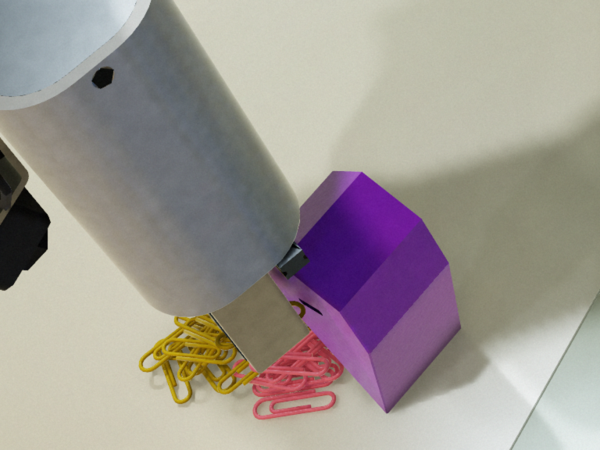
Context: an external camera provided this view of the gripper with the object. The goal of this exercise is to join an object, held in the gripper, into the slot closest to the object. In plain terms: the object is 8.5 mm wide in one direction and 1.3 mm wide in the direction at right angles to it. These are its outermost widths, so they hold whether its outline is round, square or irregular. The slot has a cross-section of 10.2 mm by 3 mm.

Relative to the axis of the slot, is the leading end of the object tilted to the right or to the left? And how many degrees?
21 degrees right
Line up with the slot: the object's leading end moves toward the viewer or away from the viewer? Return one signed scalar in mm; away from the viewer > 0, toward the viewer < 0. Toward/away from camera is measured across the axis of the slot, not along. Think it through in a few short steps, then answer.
Leading end at (303, 305), slot at (310, 307)
Gap along the axis ≈ 1.3 mm
Pushed straight in, it lands at (306, 302)
Its miss has a component of 0.7 px toward the viewer
Scale that way ≈ 0.7 px/mm
Offset = 0.7 / 0.7 = 1.0 mm
Answer: 1.0
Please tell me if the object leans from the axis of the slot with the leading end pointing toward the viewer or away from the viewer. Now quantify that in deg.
8 degrees away
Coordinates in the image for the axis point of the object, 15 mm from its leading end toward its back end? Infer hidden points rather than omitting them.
(260, 326)
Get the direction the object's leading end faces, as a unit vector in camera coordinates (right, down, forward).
[0.85, -0.40, 0.33]
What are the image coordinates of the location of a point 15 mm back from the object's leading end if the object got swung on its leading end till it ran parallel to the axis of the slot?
(270, 343)
